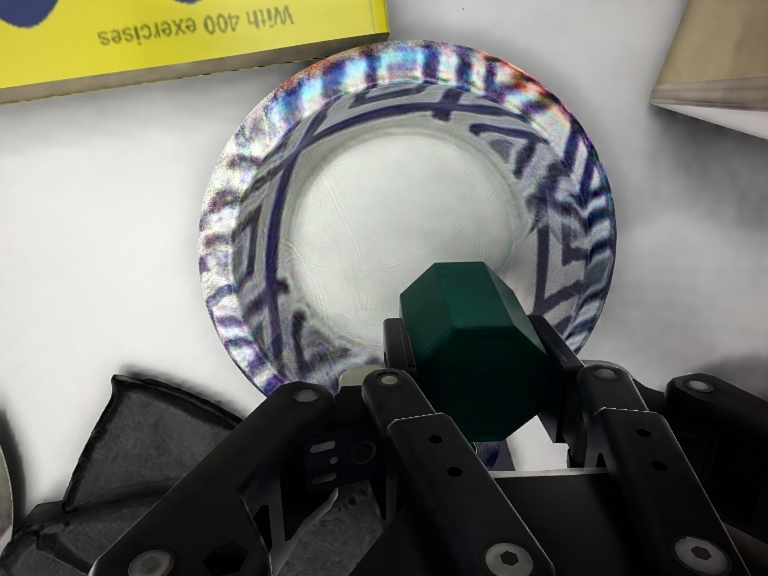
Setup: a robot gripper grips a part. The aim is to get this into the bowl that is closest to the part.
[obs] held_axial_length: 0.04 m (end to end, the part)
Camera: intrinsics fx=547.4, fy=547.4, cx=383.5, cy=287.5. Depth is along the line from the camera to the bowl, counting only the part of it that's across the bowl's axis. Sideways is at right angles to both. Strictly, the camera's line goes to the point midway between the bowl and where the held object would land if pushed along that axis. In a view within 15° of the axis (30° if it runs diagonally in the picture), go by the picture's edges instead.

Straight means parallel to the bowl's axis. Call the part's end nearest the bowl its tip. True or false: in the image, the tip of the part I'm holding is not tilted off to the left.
True

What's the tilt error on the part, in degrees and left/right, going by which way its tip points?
4° right

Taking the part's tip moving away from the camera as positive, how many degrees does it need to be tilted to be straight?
8°

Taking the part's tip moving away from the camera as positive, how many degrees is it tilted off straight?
-8°

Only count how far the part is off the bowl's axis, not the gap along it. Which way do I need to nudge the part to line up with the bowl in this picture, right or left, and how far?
Left, 7.4 mm

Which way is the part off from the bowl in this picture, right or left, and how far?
Right, 7.4 mm

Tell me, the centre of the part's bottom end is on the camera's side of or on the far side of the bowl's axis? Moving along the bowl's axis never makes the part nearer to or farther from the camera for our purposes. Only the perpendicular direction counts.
far side
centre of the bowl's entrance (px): (413, 271)
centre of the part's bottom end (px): (455, 313)
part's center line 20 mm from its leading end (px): (466, 346)
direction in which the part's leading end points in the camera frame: [-0.05, -0.45, 0.89]
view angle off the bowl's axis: 18 degrees
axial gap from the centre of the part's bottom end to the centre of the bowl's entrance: 22.3 mm
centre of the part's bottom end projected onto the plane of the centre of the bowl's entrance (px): (444, 291)
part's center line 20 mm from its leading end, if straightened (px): (467, 337)
